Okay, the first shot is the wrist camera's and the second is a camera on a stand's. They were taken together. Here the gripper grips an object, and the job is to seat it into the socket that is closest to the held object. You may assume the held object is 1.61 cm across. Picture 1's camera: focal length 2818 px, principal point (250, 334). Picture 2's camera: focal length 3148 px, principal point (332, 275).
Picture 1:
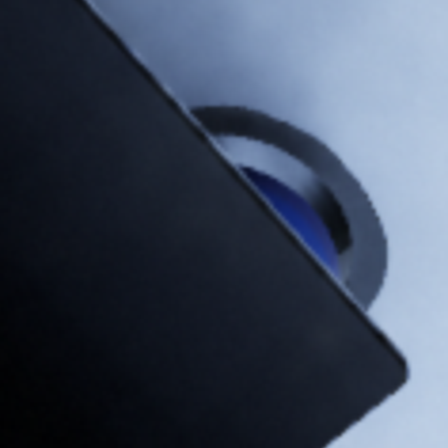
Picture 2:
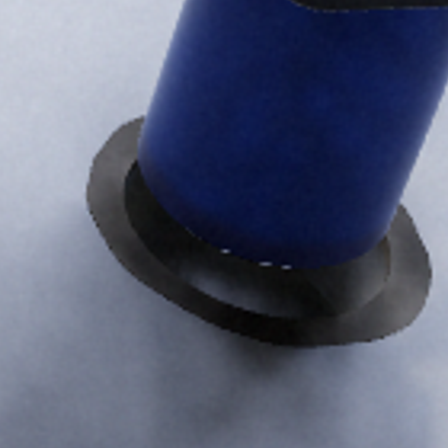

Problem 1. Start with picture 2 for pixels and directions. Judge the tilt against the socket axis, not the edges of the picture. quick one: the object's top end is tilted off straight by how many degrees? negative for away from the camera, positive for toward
+4°
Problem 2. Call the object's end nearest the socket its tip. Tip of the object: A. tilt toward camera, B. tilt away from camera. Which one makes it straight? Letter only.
A
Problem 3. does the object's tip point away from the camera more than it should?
yes
